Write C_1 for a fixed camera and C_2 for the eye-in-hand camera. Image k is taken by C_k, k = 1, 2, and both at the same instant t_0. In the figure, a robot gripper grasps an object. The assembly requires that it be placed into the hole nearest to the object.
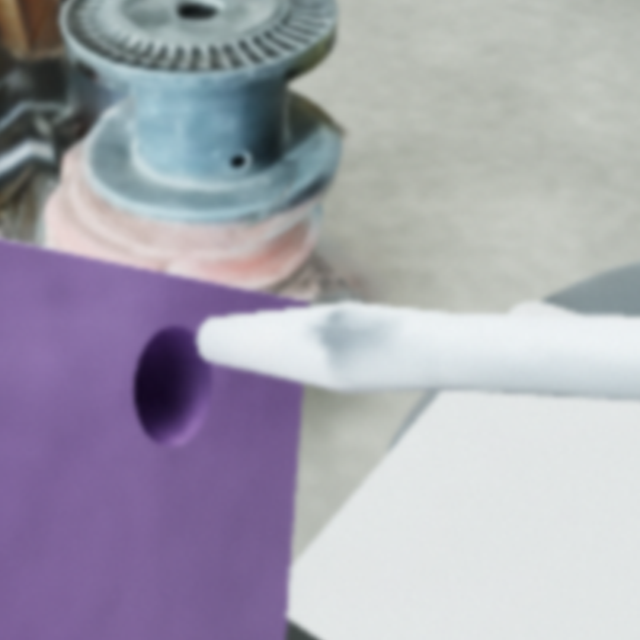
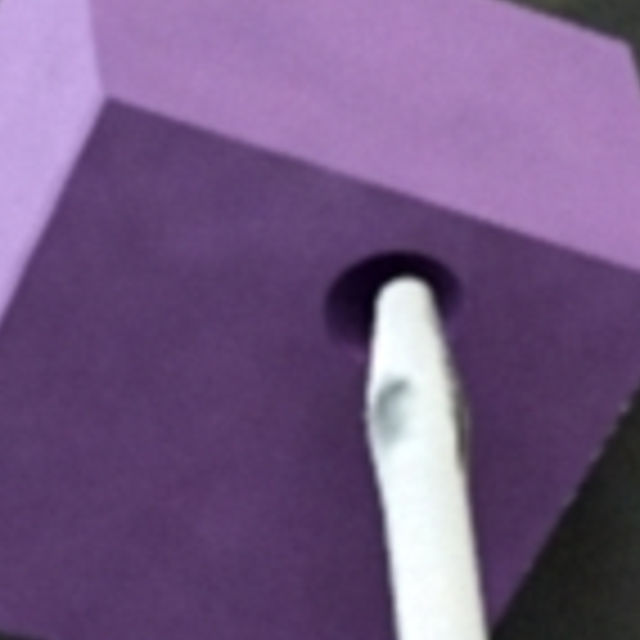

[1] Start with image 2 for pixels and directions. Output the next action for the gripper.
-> Swing the object's tail end 3° to the right, pivoting on its leading end. Shift the object 3 mm further from the camera. Then slide it straight in.
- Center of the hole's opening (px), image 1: (174, 386)
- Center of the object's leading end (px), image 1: (211, 340)
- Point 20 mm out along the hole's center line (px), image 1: (427, 402)
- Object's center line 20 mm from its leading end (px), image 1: (474, 348)
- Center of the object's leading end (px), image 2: (406, 301)
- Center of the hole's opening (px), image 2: (394, 309)
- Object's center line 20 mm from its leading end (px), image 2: (430, 508)
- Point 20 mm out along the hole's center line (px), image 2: (438, 517)
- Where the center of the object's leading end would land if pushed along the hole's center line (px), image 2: (397, 261)
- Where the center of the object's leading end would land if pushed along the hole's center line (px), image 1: (165, 339)
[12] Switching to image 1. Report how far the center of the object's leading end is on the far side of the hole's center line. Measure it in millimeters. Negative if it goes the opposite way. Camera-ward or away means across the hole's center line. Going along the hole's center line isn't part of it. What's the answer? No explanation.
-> -1
